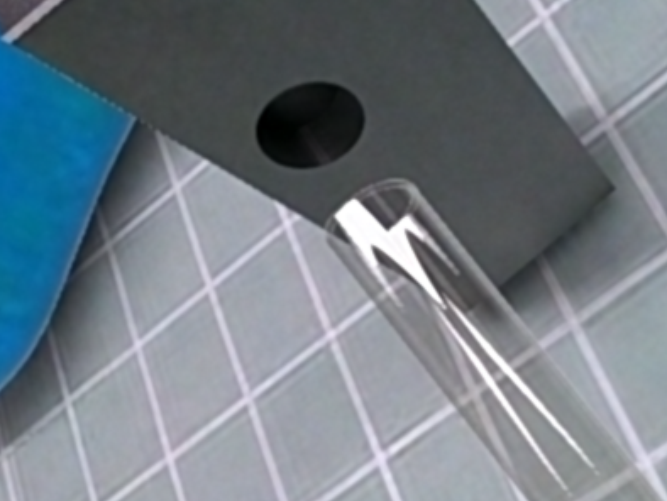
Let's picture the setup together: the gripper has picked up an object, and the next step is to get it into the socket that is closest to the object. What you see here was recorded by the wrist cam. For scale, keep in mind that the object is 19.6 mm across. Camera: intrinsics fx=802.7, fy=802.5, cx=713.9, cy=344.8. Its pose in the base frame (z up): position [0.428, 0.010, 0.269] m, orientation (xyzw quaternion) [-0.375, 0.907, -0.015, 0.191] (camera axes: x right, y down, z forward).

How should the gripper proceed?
Tilt the object's tail end 4° left and 14° closer to the camera, pivoting on its leading end. Move the object 3 mm closer to the camera. Then guide it straight in.

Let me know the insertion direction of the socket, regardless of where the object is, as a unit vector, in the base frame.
[1.00, -0.07, 0.00]

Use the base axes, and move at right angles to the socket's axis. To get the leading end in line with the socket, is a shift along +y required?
No

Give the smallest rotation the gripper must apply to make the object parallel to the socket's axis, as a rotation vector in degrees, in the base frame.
[1, 15, 2]

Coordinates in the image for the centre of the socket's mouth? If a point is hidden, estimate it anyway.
(312, 127)

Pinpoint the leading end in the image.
(370, 213)

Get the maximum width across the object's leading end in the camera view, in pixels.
107

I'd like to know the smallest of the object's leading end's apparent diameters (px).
49

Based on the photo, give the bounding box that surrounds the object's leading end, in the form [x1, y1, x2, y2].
[321, 177, 416, 248]

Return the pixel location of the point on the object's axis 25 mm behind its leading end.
(450, 314)

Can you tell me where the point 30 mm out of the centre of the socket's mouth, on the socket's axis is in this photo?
(382, 229)

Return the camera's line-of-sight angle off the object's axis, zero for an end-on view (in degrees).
63

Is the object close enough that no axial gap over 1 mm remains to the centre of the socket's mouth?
No

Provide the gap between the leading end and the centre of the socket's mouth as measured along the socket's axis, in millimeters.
22

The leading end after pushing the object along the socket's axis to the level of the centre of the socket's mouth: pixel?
(320, 139)
